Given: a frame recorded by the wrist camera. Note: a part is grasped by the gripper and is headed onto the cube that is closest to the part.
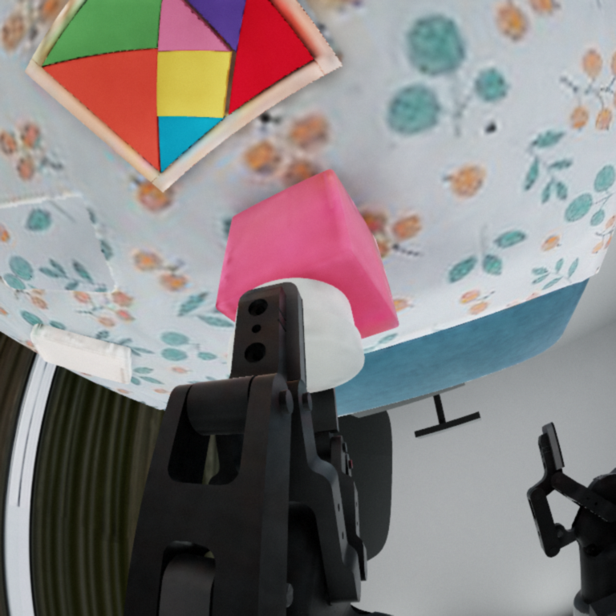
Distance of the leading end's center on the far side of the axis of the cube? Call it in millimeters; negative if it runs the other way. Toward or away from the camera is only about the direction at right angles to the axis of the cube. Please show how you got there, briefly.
Leading end at [293, 313], cube at [314, 319]
Gap along the axis ≈ 3.5 mm
Pushed straight on, it lands at [293, 307]
Its miss has a component of 13.3 px nearer to the camera
Scale that way ≈ 1.19 px/mm
Offset = 13.3 / 1.19 = 11.2 mm
Final answer: -11.2
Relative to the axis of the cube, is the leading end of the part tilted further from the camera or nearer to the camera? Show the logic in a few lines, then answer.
If it were straight, the part would be seen about 55° from end-on
It's seen about 53° from end-on
Its rear end leans 55 - 53 = 2° nearer to the camera, so its leading end points further from the camera
Final answer: Further
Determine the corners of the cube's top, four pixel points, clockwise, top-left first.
[213, 308], [357, 247], [400, 327], [288, 362]
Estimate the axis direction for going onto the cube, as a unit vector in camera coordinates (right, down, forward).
[-0.06, -0.81, 0.59]
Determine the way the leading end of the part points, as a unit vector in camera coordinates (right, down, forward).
[-0.07, -0.79, 0.61]
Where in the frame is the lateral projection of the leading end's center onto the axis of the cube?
[315, 324]
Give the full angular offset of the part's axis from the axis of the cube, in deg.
2 degrees
